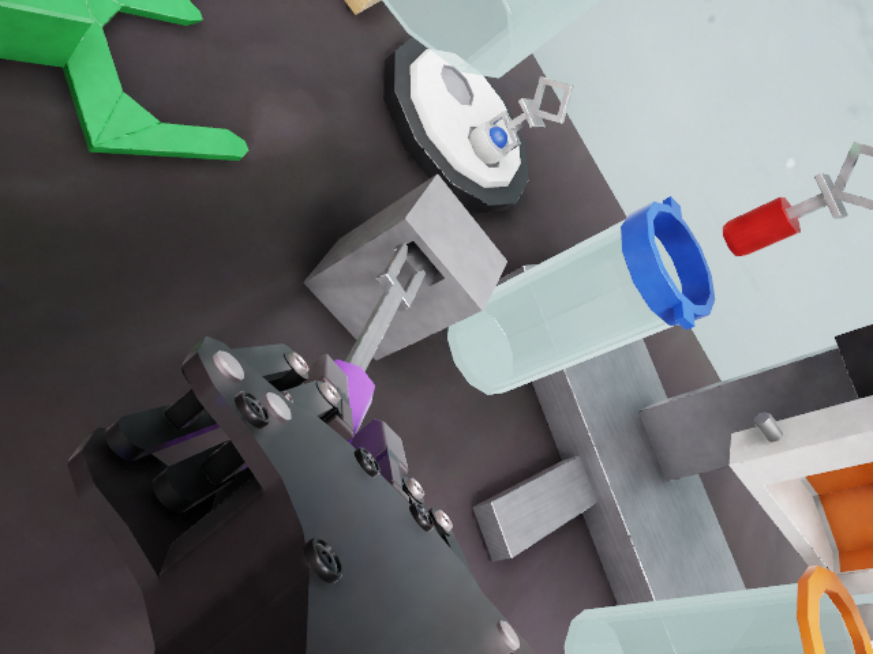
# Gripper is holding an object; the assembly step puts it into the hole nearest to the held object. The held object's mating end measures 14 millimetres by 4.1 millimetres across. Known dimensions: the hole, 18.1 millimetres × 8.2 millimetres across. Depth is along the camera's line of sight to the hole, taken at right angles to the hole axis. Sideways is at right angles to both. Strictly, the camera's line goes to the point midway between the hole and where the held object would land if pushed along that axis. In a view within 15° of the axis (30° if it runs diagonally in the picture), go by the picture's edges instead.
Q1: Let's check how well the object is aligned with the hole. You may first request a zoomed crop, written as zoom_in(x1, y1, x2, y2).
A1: zoom_in(300, 170, 520, 390)
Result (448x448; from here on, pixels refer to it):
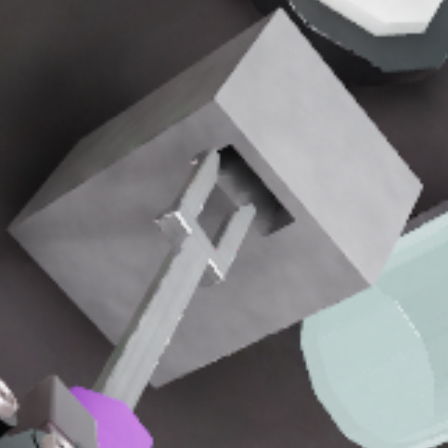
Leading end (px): [226, 183]
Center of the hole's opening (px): [247, 191]
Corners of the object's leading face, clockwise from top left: [194, 154], [213, 145], [257, 211], [238, 219]
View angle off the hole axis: 41 deg
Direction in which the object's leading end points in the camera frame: [0.23, -0.56, 0.79]
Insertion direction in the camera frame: [0.34, -0.62, 0.71]
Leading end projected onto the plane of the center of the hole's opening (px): [236, 168]
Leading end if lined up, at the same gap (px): [237, 206]
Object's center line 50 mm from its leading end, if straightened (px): [102, 369]

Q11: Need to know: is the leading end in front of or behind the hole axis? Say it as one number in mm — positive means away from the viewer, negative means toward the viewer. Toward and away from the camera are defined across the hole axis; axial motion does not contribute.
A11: -3.1

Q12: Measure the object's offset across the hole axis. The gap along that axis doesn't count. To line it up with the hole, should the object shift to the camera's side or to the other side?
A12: the other side

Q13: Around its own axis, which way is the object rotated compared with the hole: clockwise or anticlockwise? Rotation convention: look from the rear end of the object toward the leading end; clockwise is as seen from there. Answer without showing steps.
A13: Clockwise

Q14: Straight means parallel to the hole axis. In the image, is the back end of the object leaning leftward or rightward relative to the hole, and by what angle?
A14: Rightward, 3°

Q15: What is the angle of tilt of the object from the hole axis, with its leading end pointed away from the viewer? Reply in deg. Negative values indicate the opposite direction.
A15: +8

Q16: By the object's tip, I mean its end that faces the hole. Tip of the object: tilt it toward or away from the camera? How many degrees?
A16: Toward, 8°

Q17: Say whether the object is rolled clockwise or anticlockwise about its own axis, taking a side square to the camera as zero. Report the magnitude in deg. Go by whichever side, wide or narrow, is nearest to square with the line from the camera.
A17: Clockwise, 32 deg
